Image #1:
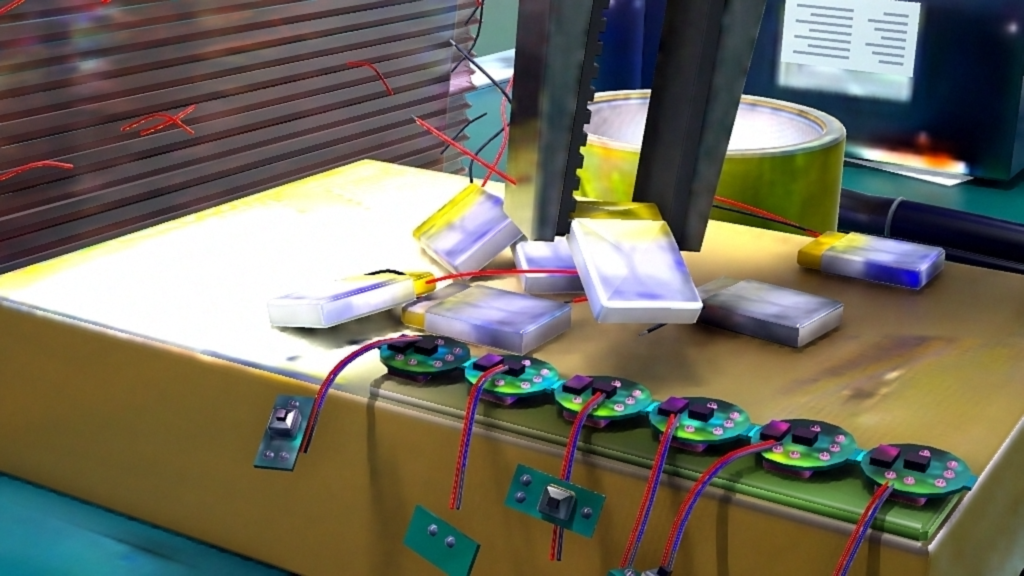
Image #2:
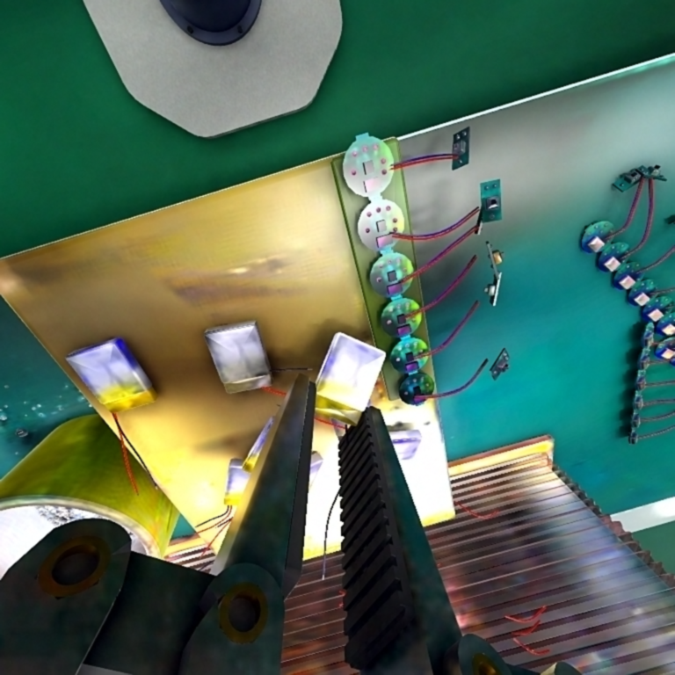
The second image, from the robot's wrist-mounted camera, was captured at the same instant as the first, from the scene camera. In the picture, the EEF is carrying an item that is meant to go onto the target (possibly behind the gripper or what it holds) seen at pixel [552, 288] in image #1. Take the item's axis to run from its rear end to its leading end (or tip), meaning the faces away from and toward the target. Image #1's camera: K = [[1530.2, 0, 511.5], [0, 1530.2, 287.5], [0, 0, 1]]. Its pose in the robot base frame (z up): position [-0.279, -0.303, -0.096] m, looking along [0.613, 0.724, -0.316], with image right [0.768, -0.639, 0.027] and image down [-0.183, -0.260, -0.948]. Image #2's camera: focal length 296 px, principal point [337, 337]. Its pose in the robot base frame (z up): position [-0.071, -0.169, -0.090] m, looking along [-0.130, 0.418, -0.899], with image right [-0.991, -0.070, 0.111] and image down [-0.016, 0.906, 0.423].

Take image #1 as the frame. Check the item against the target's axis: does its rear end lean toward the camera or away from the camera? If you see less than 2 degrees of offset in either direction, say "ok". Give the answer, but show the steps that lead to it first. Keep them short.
If it were straight, the item would be seen about 76° from end-on
It's seen about 53° from end-on
Its rear end leans 76 - 53 = 23° toward the camera, so its leading end points away from the camera
Final answer: toward
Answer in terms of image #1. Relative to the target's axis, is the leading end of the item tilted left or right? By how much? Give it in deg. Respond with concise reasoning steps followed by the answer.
Leading end at [537, 182]
10 mm back along its center line: [550, 143]
If it were straight, that would be at [538, 132]
The difference has a component of 11.9 px right
At about 5.21 px/mm, that's 11.9 / 5.21 = 2.3 mm
Its rear end leans asin(2.3 / 10) = 13° that way, so its leading end points left
Final answer: left, 13 degrees
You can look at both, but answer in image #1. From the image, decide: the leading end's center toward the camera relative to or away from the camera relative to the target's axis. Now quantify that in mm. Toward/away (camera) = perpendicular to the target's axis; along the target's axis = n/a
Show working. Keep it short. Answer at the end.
Image #1: leading end at [537, 182], target at [552, 288]
Image #2: leading end at [345, 452], target at [290, 431]
Let g be the gap along the axis, d the offset away from image #1's camera, and s the offset to the right in image #1
s ≈ -4.0 mm
In image #1 it looks 20.5 mm out along the axis: 0.95 g + 0.32 d = 20.5
In image #2 it looks 20.3 mm across the axis (right is positive): -0.64 d - 0.77 s = 20.3
Solving: g = 30.6 mm, d = -26.9 mm
Final answer: toward, 26.9 mm
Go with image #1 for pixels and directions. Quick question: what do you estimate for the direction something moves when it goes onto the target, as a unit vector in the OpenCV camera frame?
[-0.03, 0.95, 0.32]
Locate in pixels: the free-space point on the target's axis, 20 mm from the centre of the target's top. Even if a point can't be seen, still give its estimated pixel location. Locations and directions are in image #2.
[289, 465]
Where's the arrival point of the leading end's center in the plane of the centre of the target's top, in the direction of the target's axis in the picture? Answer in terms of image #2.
[336, 401]
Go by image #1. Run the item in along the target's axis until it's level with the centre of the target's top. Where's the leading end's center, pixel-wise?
[532, 329]
